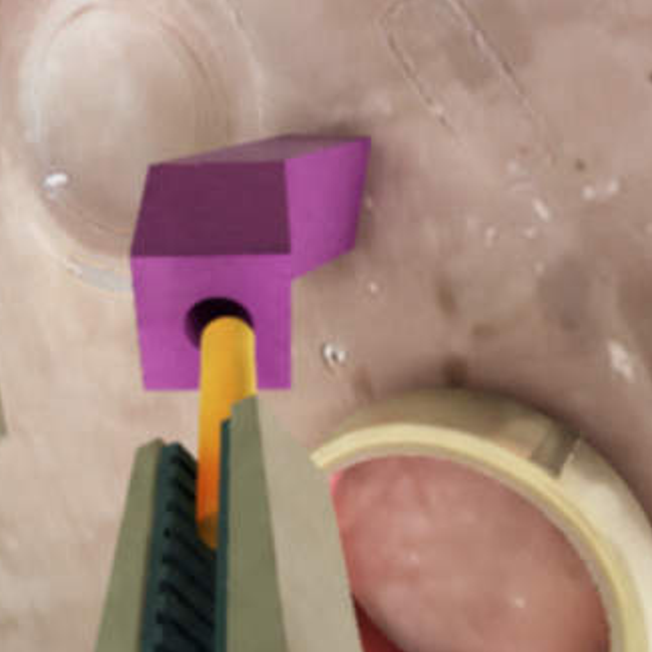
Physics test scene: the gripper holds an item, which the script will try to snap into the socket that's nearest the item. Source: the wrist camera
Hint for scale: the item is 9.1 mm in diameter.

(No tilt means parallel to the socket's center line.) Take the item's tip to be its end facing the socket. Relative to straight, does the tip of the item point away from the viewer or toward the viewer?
toward

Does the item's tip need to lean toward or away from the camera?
It needs to lean away from the camera.

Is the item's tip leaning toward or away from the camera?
It's leaning toward the camera.

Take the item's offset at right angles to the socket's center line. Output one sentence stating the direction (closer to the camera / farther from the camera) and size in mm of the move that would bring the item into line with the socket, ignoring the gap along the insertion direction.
Move it 3 mm farther from the camera.

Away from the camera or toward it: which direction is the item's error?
Toward the camera.

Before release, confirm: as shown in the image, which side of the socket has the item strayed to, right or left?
Right

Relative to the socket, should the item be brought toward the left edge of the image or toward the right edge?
It should be brought toward the left edge.

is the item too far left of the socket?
no
